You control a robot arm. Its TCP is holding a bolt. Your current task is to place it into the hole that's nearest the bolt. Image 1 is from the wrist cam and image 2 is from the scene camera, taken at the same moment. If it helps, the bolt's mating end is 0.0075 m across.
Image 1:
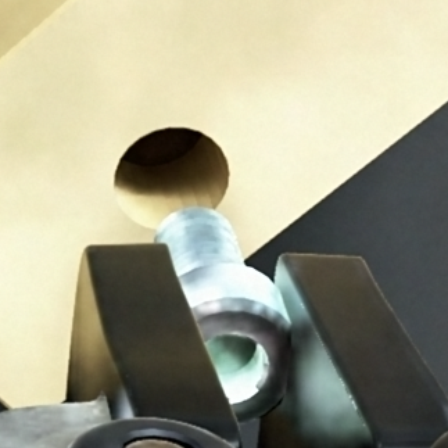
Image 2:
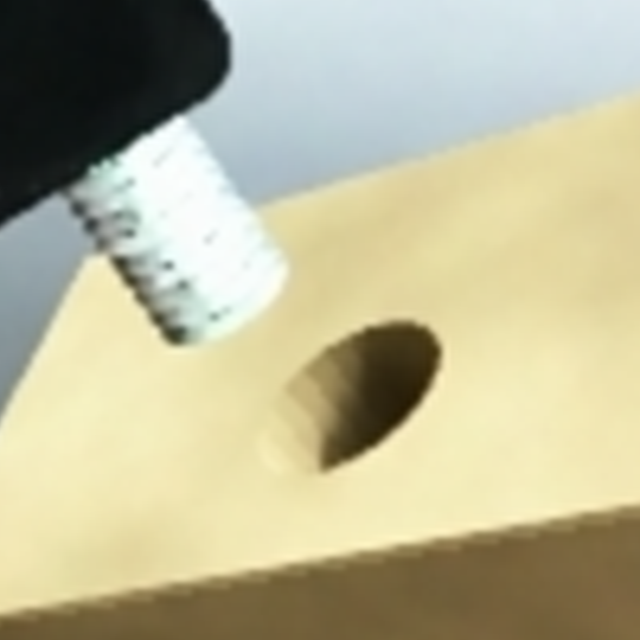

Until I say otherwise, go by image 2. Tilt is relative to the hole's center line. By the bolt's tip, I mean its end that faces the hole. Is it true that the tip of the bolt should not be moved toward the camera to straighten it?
Yes
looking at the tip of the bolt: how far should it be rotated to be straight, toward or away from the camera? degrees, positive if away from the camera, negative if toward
+2.1°
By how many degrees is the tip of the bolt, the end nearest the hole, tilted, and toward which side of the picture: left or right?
4.2° to the left
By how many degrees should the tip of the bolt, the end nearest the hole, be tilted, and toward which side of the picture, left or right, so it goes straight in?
4.2° to the right
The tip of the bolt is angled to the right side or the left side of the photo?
It is angled to the left side.
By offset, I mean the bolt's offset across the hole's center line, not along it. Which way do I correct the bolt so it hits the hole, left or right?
right
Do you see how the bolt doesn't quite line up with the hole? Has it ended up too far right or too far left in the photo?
It's ended up too far left.
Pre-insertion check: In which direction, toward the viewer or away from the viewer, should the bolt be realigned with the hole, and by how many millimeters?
Away from the viewer, 1 mm
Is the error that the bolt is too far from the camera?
No
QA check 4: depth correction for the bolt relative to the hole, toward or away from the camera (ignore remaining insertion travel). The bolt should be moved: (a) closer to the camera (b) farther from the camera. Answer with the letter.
b
